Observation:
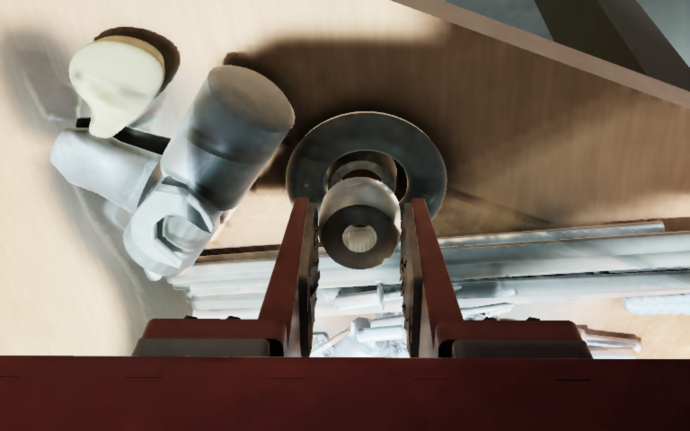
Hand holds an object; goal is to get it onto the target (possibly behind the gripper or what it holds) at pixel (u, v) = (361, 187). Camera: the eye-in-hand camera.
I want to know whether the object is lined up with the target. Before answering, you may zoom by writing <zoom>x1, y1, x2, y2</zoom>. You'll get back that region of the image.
<zoom>270, 80, 490, 300</zoom>
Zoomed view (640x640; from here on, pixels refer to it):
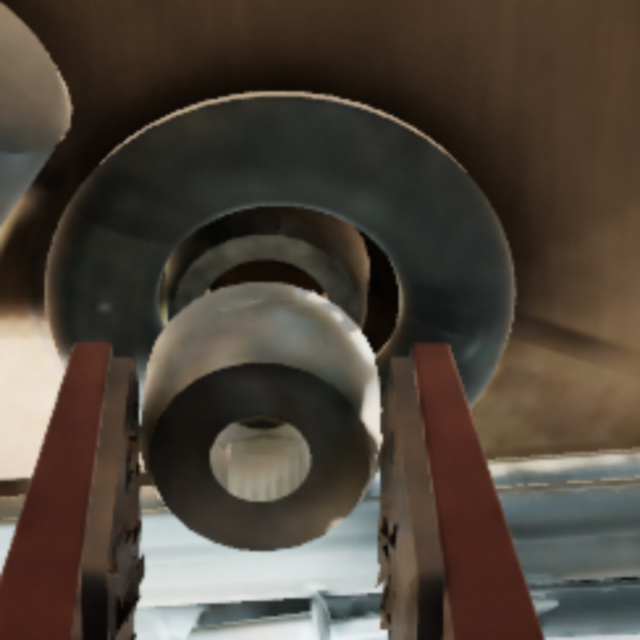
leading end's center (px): [262, 385]
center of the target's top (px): [265, 313]
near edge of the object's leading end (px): [264, 281]
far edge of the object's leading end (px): [259, 484]
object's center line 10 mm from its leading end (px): [260, 437]
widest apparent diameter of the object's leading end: 232 px
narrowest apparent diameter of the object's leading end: 201 px
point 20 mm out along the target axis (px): [262, 423]
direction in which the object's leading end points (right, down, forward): [0.03, -0.49, 0.87]
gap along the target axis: 25.6 mm
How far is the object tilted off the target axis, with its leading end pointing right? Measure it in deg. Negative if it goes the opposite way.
0
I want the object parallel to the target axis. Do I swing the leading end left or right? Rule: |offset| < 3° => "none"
none
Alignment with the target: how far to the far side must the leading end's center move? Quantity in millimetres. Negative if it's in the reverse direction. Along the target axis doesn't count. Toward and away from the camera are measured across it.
9.0
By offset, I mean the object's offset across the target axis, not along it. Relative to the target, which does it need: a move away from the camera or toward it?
away
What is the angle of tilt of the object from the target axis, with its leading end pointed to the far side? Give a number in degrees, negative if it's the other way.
7
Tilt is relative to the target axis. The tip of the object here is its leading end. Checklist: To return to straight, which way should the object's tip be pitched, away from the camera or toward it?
The tip should be pitched 7° toward the camera.
